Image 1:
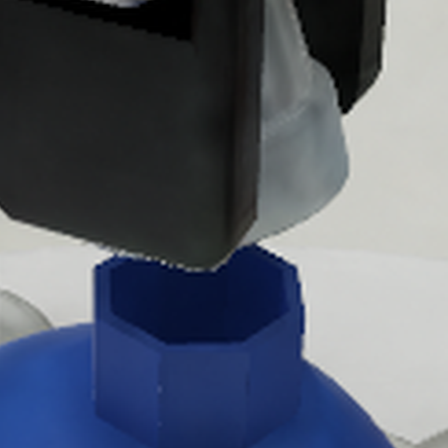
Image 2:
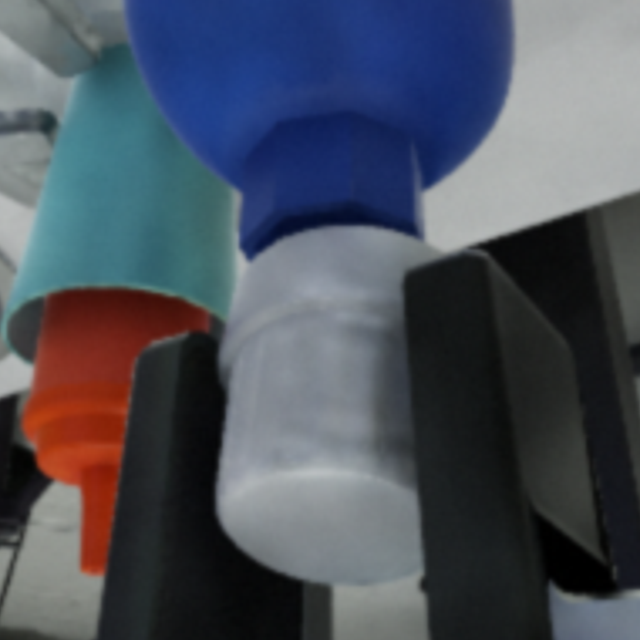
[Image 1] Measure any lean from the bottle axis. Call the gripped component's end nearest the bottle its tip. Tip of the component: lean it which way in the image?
Left

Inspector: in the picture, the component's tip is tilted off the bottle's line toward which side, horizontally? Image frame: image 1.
Right

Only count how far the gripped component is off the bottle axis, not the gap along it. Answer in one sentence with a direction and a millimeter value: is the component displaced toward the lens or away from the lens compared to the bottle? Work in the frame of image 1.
It is displaced 3 mm away from the lens.

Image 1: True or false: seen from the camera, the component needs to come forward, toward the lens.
True

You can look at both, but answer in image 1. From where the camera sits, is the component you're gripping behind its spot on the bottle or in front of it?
Behind

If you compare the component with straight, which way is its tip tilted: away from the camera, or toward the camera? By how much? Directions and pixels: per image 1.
Toward the camera, 8.1 degrees

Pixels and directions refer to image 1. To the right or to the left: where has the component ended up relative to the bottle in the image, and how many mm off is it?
To the right, 1 mm

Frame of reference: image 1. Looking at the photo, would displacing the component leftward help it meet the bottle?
Yes

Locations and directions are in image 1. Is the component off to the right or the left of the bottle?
It's off to the right.
